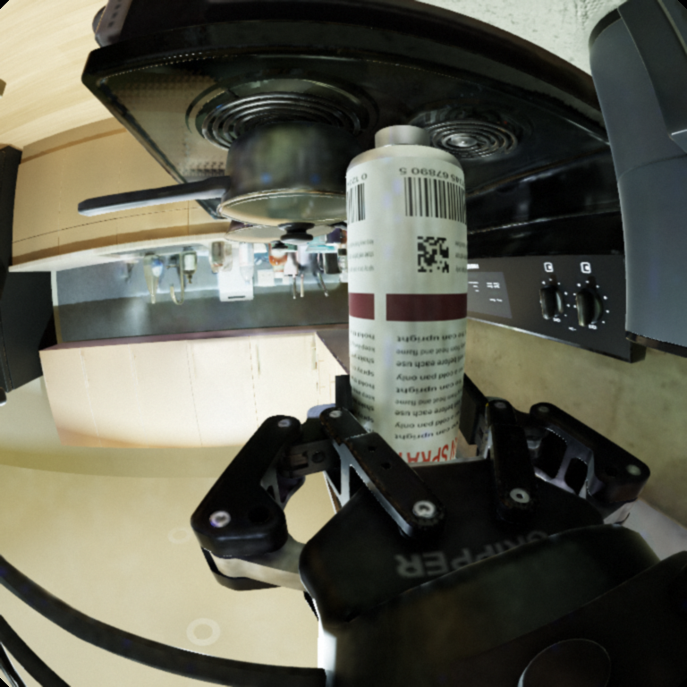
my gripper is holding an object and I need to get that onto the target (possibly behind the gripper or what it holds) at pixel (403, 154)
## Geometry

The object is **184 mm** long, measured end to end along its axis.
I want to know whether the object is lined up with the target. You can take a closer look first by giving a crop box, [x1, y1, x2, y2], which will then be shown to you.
[260, 80, 600, 420]
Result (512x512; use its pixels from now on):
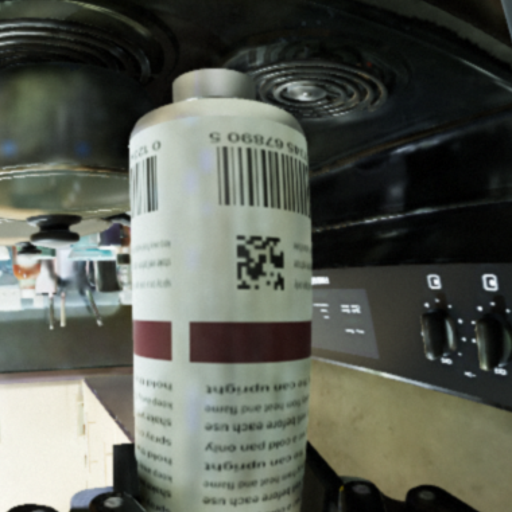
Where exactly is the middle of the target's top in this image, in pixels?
[215, 112]
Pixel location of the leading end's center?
[216, 127]
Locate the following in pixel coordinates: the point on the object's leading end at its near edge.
[215, 96]
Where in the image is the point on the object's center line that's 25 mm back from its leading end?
[220, 205]
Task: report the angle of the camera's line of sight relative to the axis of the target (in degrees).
69°
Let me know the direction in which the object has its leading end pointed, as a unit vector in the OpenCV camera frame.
[-0.02, -0.98, -0.19]
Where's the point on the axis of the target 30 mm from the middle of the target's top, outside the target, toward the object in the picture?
[219, 201]
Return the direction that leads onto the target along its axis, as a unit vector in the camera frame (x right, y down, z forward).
[-0.02, -0.98, -0.20]
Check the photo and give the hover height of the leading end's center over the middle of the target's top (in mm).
7.0 mm
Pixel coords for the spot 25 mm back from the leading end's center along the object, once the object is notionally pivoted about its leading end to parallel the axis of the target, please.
[220, 205]
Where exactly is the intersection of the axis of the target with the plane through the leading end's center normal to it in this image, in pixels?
[216, 132]
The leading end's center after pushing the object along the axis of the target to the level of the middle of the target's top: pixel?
[215, 106]
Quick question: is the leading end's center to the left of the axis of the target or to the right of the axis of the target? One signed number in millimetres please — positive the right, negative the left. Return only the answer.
0.3
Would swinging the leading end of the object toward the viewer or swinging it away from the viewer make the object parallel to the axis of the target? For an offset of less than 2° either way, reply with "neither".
neither
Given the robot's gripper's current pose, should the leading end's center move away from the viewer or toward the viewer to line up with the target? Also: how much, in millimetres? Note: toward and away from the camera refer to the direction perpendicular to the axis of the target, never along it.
away, 4.4 mm
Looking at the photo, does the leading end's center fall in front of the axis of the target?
yes
